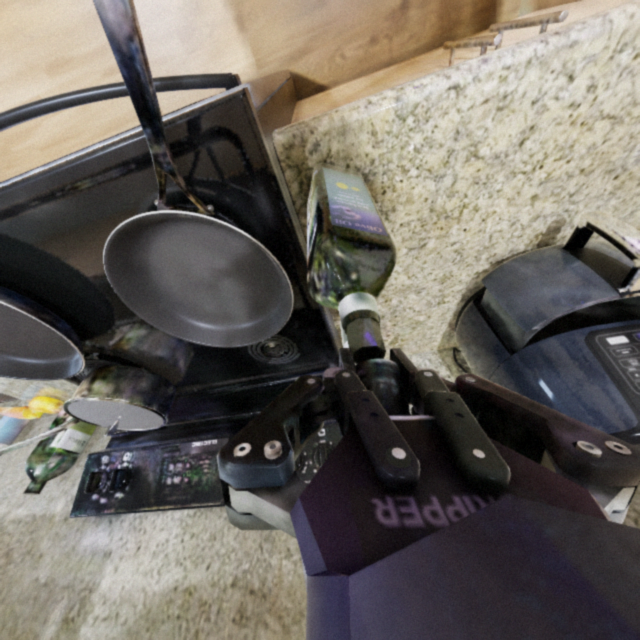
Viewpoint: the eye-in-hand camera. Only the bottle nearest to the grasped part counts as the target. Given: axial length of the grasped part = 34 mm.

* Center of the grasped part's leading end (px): (374, 371)
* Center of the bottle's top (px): (367, 356)
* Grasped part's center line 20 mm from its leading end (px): (379, 401)
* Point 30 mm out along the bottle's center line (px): (376, 397)
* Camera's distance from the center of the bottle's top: 17.0 cm
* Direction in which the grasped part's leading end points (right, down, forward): [0.00, -0.74, 0.67]
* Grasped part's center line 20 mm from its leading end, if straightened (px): (381, 401)
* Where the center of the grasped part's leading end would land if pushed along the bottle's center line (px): (370, 353)

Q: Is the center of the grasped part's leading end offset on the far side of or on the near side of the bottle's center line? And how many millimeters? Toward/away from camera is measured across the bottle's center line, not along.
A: Near side, 2.8 mm

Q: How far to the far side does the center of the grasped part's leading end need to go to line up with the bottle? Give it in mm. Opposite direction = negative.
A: 2.8

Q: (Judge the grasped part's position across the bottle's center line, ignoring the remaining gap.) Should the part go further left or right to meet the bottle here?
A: left

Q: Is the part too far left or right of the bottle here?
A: right
